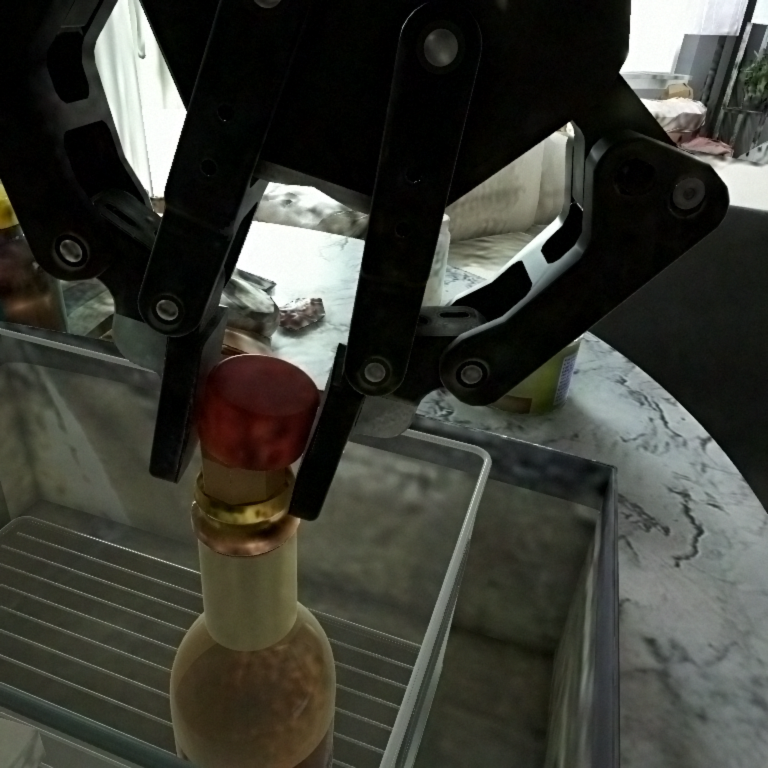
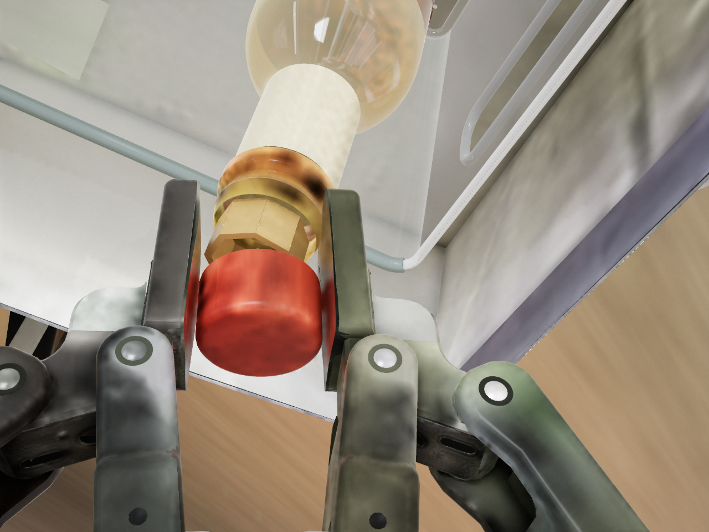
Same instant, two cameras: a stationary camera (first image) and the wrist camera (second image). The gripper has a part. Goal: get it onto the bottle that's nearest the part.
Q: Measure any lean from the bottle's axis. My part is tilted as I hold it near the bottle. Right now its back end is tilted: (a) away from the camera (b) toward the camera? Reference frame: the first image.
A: b

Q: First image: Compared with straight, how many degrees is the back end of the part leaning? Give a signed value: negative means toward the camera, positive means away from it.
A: -5°

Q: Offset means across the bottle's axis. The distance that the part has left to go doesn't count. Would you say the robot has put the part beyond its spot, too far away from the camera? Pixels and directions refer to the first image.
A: No

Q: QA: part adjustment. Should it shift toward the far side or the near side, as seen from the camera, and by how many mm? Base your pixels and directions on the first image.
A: Far side, 2.2 mm

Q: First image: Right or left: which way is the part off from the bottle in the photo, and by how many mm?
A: Right, 2.3 mm

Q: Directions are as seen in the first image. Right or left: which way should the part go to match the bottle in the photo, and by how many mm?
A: Left, 2.3 mm

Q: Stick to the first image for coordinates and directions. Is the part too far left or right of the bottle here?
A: right

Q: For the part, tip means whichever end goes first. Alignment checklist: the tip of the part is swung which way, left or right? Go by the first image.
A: left

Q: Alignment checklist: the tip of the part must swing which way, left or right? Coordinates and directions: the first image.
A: right
